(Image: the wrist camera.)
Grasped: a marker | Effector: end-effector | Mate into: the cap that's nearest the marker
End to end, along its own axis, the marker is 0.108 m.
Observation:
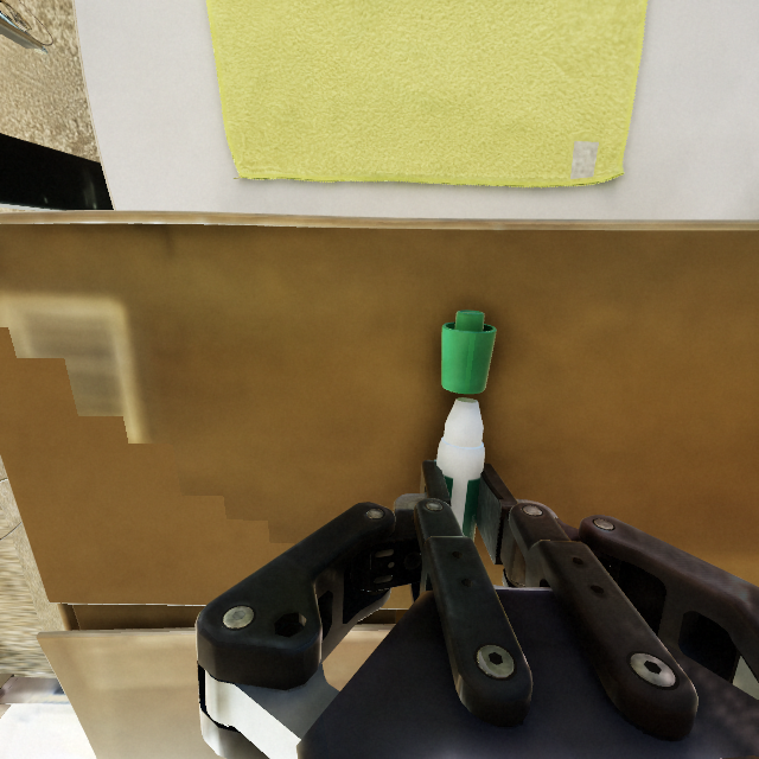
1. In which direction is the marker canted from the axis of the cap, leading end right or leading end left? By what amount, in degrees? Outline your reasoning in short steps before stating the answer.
Leading end at [467, 400]
30 mm back along its center line: [458, 474]
If it were straight, that would be at [460, 469]
The difference has a component of 1.1 px left
At about 2.58 px/mm, that's 1.1 / 2.58 = 0.4 mm
Its back end leans asin(0.4 / 30) = 1° that way, so its leading end points right
Answer: Right, 1°
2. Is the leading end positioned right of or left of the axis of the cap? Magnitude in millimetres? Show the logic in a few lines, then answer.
Leading end at [467, 400], cap at [463, 386]
Gap along the axis ≈ 5.1 mm
Pushed straight in, it lands at [468, 387]
Its miss has a component of 5.2 px right
Scale that way ≈ 2.72 px/mm
Offset = 5.2 / 2.72 = 1.9 mm
Answer: Right, 1.9 mm
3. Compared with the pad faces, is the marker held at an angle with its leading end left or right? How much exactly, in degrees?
Right, 1°
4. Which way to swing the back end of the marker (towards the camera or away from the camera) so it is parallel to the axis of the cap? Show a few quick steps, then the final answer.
Leading end at [467, 400]
30 mm back along its center line: [458, 474]
If it were straight, that would be at [460, 469]
The difference has a component of 5.6 px towards the camera
At about 1.3 px/mm, that's 5.6 / 1.3 = 4.3 mm
Its back end leans asin(4.3 / 30) = 8° that way, so its leading end points away from the camera
Answer: Away
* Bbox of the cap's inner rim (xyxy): [443, 380, 483, 393]
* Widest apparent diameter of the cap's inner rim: 40 px
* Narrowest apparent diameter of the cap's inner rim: 12 px
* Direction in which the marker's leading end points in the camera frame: [0.07, -0.98, -0.18]
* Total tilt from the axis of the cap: 8°
